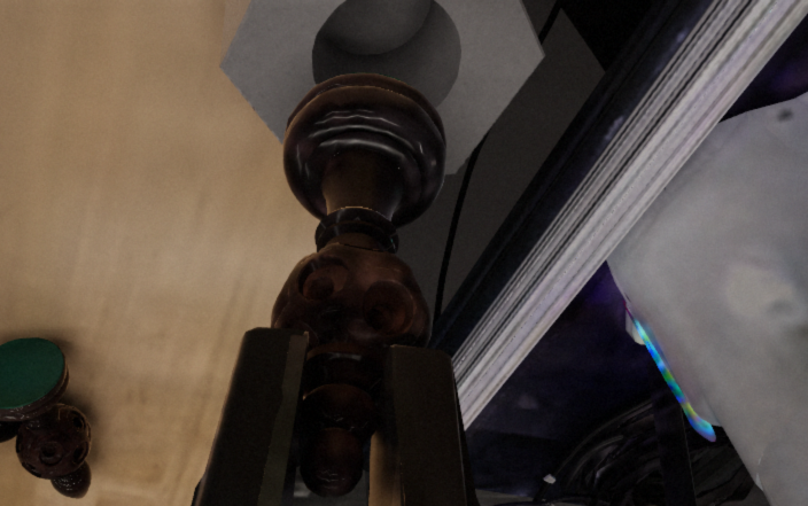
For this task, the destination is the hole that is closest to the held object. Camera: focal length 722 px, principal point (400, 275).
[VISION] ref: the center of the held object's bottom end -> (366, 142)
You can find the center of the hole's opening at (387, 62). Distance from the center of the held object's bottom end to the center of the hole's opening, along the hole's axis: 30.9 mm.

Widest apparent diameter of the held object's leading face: 159 px
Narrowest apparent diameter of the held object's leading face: 135 px
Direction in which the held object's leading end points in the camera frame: [0.02, -0.68, 0.73]
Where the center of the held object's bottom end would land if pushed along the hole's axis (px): (351, 61)
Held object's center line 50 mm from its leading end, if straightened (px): (406, 355)
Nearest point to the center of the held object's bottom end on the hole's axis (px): (408, 142)

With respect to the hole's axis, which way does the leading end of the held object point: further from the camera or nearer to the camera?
Further

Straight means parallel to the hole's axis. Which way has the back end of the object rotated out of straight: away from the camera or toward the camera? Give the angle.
Toward the camera, 2°

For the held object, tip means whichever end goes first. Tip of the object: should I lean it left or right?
Left.

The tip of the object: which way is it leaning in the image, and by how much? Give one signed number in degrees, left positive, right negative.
-9°

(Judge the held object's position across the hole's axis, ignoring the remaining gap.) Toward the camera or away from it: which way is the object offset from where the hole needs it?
Toward

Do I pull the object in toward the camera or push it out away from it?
Push it out away from the camera, 2.1 mm.
